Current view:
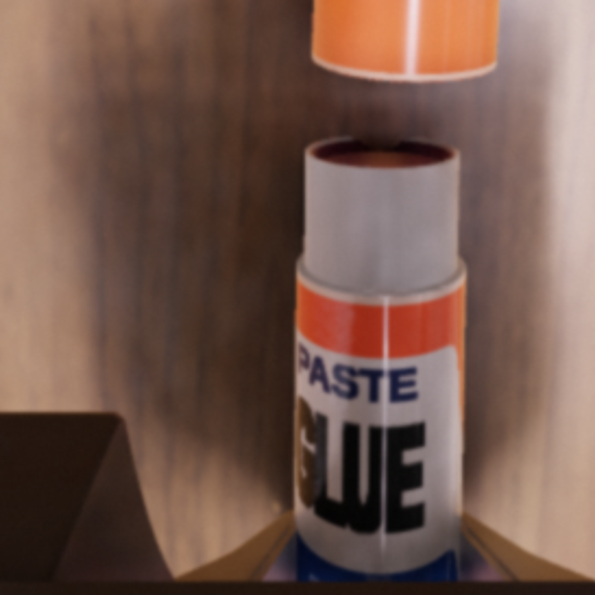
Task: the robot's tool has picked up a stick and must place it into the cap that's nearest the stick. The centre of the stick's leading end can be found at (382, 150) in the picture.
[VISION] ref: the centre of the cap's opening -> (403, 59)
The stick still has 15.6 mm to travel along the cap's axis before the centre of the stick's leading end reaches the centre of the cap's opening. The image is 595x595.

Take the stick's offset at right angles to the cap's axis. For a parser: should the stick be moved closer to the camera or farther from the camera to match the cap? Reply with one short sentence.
It should be moved closer to the camera.
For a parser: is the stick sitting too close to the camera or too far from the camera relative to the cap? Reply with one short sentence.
It is too far from the camera.
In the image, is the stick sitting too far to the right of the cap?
No
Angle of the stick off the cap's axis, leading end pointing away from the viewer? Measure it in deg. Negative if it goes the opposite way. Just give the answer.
6.5
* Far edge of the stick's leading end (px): (383, 134)
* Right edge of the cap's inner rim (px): (489, 62)
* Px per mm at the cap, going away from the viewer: 1.5
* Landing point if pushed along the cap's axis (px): (385, 52)
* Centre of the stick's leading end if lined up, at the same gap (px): (399, 159)
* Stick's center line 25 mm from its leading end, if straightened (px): (376, 297)
